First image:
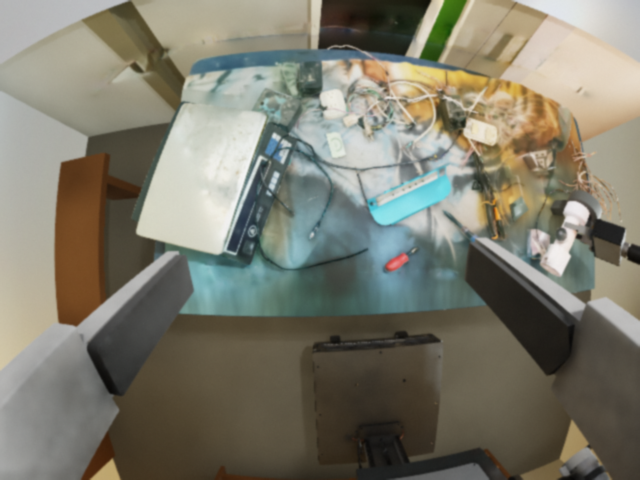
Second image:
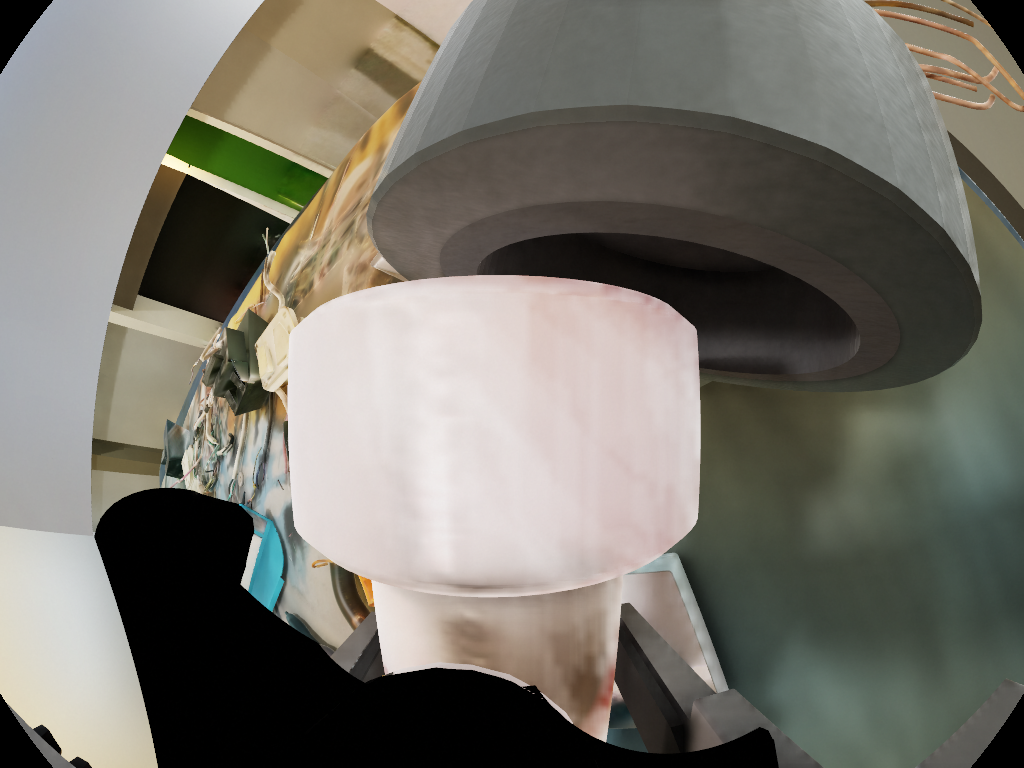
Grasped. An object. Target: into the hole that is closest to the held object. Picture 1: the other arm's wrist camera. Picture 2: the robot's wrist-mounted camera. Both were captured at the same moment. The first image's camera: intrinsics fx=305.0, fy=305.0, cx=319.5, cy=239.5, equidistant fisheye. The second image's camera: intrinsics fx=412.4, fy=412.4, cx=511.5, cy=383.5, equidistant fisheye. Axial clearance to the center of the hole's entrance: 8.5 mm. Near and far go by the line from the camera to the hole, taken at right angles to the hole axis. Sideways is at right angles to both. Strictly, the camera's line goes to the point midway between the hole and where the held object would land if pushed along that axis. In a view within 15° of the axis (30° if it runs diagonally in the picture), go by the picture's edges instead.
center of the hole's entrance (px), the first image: (580, 214)
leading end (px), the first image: (578, 208)
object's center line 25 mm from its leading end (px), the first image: (575, 215)
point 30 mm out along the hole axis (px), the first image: (576, 221)
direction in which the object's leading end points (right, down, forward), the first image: [0.52, -0.85, -0.10]
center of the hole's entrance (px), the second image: (665, 326)
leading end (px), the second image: (493, 330)
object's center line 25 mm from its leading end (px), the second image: (494, 465)
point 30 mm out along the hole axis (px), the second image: (631, 481)
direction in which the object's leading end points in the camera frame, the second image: [-0.01, -1.00, 0.05]
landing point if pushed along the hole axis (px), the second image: (503, 287)
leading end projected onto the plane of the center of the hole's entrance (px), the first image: (579, 205)
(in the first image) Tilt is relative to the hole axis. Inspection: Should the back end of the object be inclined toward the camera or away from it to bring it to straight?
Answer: The back end should be inclined 13° toward the camera.
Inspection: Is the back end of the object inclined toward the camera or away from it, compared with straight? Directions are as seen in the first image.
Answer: The back end is inclined 13° away from the camera.
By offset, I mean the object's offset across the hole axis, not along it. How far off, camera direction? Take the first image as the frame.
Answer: 28.8 mm too close to the camera.
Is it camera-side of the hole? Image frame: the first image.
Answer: Yes.
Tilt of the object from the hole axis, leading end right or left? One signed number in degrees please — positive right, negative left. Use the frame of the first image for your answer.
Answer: -5
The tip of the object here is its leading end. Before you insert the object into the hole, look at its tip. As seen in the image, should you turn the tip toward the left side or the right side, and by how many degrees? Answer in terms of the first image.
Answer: The right side, 5 degrees
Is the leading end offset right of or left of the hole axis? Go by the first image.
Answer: left
